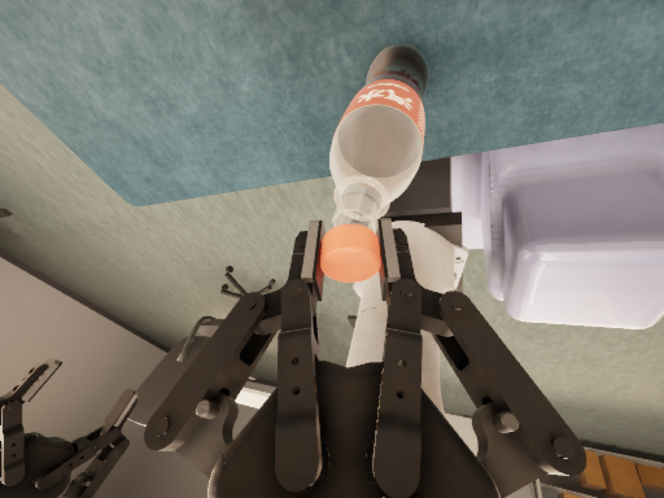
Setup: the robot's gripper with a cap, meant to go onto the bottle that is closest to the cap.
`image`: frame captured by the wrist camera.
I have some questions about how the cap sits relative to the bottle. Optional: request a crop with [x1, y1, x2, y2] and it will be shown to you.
[290, 160, 420, 290]
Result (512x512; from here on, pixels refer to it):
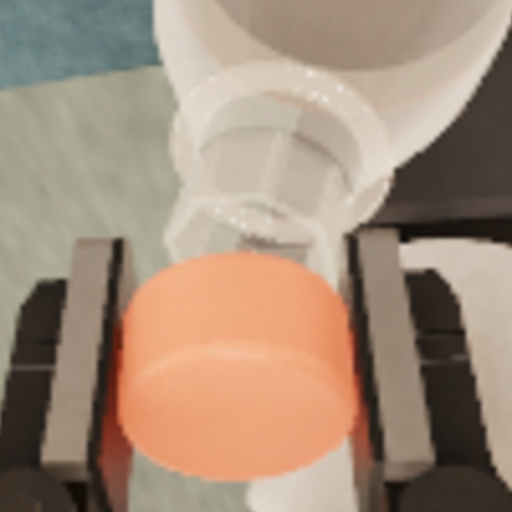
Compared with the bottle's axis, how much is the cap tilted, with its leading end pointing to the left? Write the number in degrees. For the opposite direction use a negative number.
14
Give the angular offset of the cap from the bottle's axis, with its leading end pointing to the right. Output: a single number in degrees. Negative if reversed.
-14
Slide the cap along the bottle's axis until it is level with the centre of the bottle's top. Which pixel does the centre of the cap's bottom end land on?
(249, 276)
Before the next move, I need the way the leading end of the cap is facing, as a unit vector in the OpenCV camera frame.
[0.03, -0.79, 0.61]
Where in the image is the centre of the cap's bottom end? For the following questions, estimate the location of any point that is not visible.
(235, 321)
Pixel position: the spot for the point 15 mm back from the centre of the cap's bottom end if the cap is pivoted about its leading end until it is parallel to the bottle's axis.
(208, 408)
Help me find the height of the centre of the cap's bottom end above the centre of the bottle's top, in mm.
8.5 mm
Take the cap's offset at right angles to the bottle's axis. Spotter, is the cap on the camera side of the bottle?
No
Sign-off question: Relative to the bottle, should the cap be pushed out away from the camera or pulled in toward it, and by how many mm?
In toward the camera, 3.5 mm
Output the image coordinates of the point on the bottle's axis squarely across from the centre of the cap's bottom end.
(235, 302)
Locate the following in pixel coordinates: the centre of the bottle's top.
(249, 258)
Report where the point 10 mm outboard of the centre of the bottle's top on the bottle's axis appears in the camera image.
(232, 311)
